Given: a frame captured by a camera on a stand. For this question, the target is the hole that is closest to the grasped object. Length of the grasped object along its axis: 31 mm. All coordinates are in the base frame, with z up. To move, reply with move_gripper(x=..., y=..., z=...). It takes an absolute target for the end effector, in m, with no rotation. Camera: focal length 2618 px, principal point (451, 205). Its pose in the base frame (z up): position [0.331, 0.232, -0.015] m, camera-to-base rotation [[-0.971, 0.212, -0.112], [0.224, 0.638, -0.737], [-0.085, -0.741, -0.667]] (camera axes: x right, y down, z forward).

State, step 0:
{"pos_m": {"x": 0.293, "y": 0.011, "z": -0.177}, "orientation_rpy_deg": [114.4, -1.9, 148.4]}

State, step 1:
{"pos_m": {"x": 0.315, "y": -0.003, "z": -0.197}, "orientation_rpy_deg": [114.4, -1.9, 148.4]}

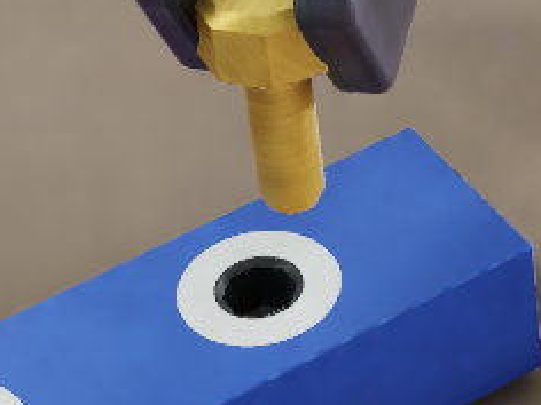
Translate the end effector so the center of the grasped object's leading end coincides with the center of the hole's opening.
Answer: move_gripper(x=0.321, y=-0.010, z=-0.216)
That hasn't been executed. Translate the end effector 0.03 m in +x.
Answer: move_gripper(x=0.345, y=-0.003, z=-0.197)
